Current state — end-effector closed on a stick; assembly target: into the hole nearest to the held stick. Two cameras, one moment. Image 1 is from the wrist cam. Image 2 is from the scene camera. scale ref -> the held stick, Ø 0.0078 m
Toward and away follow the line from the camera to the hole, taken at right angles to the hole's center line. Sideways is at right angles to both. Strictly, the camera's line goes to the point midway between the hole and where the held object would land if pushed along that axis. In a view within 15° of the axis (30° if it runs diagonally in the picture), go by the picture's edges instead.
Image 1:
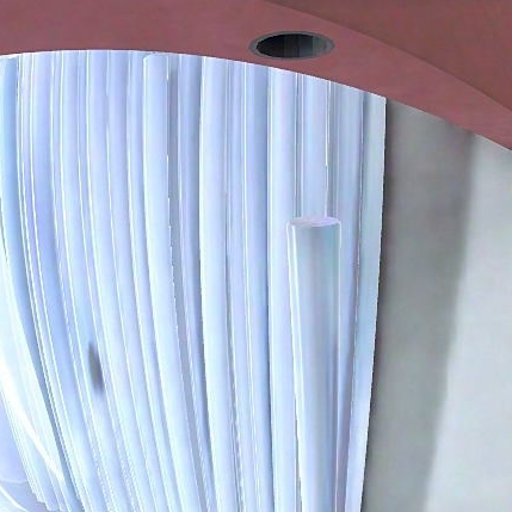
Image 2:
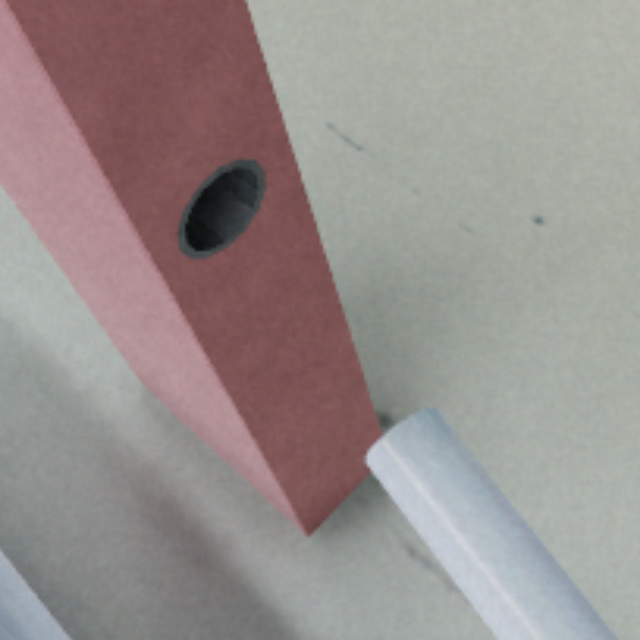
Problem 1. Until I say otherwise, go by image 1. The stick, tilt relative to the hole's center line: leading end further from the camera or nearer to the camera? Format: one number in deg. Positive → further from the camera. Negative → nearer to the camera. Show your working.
If it were straight, the stick would be seen about 89° from end-on
It's seen about 104° from end-on
Its tail end leans 104 - 89 = 15° further from the camera, so its leading end points nearer to the camera
So: -15
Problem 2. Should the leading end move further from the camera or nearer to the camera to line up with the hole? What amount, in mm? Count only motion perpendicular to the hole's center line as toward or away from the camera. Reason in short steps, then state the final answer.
Image 1: leading end at (313, 220), hole at (291, 46)
Image 2: leading end at (399, 432), hole at (222, 209)
Let g be the gap along the axis, d the offset away from image 1's camera, and s the offset to the right in image 1
s ≈ 2.5 mm
In image 1 it looks 25.5 mm out along the axis: 0.92 g + 0.4 d - 0.01 s = 25.5
In image 2 it looks 5.6 mm across the axis (down is positive): 0.91 d - 0.42 s = 5.6
Solving: g = 24.6 mm, d = 7.3 mm
So: 7.3 mm nearer
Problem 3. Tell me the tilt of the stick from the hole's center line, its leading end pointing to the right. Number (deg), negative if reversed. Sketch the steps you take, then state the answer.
Leading end at (313, 220)
50 mm back along its center line: (318, 467)
If it were straight, that would be at (317, 509)
The difference has a component of 3.0 px to the right
At about 5.09 px/mm, that's 3.0 / 5.09 = 0.6 mm
Its tail end leans asin(0.6 / 50) = 1° that way, so its leading end points to the left
So: -1
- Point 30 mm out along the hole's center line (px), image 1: (295, 260)
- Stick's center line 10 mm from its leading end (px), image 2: (471, 526)
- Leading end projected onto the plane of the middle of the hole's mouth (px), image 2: (209, 274)
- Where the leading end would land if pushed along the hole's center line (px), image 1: (311, 64)
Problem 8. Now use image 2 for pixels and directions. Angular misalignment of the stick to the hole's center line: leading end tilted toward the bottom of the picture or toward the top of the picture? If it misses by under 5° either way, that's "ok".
Up
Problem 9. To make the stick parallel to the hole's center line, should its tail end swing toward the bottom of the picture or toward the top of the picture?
Up
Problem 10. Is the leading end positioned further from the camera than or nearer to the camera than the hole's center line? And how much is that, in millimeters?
5.5 mm further
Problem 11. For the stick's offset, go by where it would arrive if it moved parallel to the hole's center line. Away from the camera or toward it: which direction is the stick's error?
Away from the camera.
